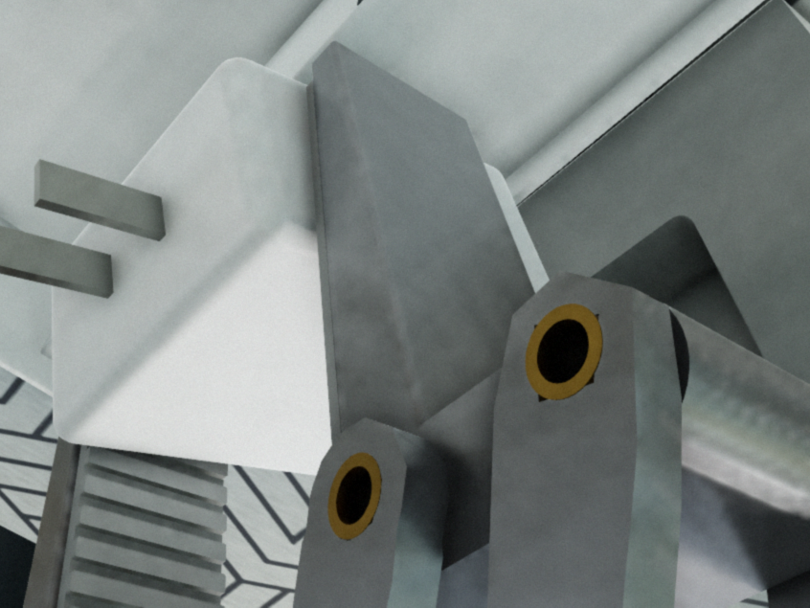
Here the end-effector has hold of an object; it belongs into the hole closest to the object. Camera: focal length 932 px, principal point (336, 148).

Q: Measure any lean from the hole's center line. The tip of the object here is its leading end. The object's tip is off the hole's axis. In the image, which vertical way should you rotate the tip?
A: Down
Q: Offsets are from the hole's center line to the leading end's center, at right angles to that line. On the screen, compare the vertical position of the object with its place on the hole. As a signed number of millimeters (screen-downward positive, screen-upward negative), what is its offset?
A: +6.3 mm
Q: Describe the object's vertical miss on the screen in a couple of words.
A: Too far down
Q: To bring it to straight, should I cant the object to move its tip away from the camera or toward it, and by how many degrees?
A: Tip toward the camera, 6.4°
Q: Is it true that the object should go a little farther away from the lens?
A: No
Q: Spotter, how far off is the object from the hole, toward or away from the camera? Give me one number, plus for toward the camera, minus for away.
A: -0.8 mm
